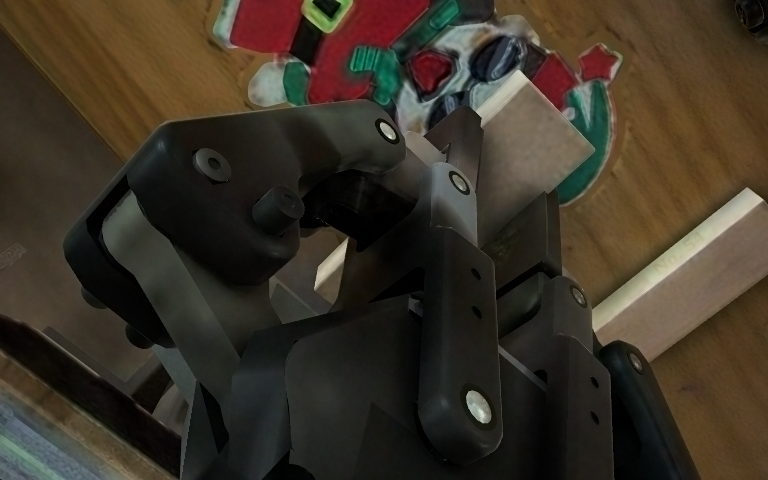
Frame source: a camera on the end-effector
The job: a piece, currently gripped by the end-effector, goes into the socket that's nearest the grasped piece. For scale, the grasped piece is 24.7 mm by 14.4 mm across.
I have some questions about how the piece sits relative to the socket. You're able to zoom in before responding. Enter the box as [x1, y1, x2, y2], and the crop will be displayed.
[230, 30, 670, 470]
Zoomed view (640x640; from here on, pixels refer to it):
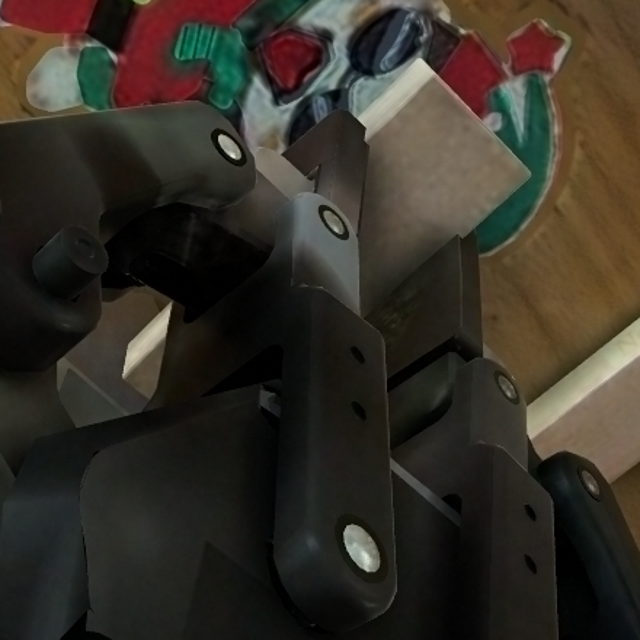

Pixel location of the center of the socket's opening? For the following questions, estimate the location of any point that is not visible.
(113, 430)

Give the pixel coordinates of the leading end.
(172, 401)

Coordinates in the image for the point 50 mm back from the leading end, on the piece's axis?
(366, 219)

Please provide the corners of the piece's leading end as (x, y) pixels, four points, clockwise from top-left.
(126, 344), (220, 422), (220, 460), (120, 378)

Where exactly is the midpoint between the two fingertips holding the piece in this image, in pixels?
(367, 205)

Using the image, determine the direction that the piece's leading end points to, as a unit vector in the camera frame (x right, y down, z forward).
[-0.69, 0.67, 0.28]

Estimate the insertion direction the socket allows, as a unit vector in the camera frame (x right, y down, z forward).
[-0.70, 0.65, 0.30]

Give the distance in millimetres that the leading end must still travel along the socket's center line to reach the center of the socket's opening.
15.5 mm

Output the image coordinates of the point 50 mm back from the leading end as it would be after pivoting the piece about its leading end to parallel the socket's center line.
(368, 223)

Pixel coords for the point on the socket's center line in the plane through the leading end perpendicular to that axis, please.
(166, 380)

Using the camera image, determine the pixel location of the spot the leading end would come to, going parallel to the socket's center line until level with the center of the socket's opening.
(117, 451)

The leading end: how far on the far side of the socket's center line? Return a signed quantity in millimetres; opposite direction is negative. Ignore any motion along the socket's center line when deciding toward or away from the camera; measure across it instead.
-4.8

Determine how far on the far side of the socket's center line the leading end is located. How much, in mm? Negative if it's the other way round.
-4.8

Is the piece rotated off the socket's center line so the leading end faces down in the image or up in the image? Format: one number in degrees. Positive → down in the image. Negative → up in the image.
+1

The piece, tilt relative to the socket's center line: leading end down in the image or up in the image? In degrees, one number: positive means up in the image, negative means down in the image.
-1

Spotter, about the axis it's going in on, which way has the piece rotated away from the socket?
Counterclockwise

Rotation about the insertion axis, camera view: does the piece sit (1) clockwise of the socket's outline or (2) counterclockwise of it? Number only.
2

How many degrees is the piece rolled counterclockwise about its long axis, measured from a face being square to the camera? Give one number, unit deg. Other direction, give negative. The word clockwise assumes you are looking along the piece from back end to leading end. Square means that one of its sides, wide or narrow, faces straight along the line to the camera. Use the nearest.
+18

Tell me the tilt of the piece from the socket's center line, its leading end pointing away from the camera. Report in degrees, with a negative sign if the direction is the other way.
-1
